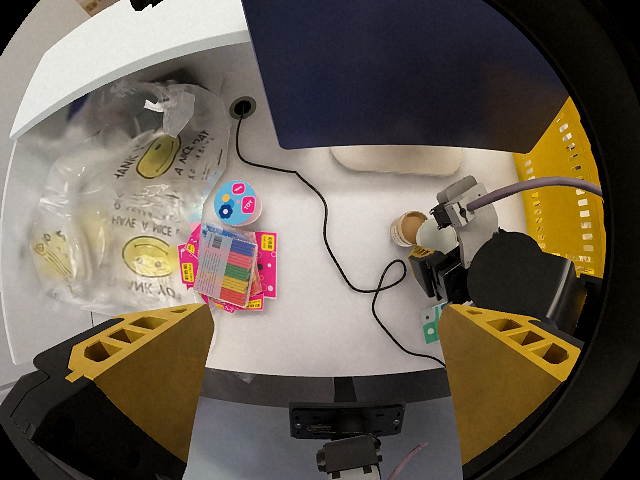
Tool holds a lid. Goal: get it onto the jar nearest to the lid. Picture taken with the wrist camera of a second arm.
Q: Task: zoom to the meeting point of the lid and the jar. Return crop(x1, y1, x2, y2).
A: crop(380, 190, 490, 300)
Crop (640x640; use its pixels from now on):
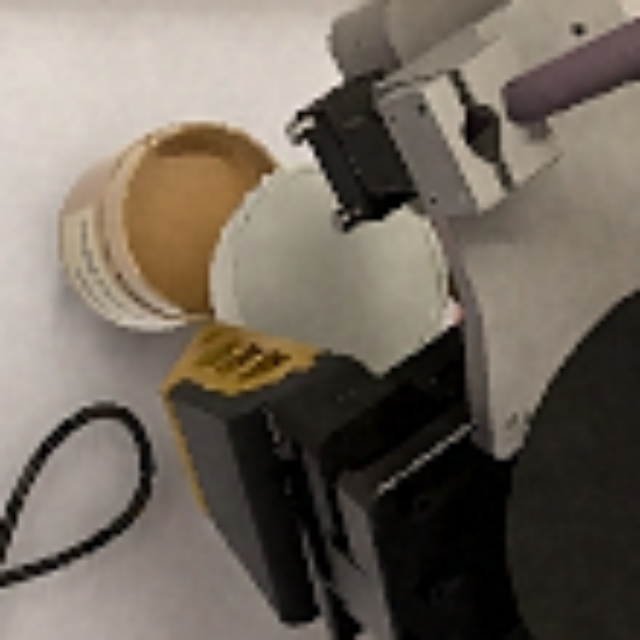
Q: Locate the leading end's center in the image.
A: (320, 289)
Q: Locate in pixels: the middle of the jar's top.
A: (209, 218)
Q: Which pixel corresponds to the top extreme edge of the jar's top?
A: (189, 121)
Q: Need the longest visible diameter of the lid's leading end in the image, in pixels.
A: 230 px
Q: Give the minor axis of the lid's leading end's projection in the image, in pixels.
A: 209 px
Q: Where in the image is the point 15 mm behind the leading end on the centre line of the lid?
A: (339, 271)
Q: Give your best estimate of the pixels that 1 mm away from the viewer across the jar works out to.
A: 3.7
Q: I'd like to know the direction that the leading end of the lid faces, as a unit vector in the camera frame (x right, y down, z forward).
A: [0.14, 0.27, 0.95]
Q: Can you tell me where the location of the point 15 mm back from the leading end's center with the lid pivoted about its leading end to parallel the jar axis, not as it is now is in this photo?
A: (348, 286)
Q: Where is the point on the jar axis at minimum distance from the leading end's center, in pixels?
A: (244, 209)
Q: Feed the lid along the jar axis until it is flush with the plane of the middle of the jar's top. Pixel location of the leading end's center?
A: (282, 294)
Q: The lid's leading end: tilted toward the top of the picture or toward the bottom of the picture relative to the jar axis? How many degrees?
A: Down, 14°
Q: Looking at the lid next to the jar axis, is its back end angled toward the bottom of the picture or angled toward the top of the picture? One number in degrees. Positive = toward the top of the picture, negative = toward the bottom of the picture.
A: 14
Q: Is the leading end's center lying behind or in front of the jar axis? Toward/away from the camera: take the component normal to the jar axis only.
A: Behind
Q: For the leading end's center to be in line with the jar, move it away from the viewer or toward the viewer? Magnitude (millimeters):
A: Toward, 15.5 mm
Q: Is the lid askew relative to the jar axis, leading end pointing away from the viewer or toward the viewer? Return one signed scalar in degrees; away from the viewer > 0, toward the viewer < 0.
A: 5
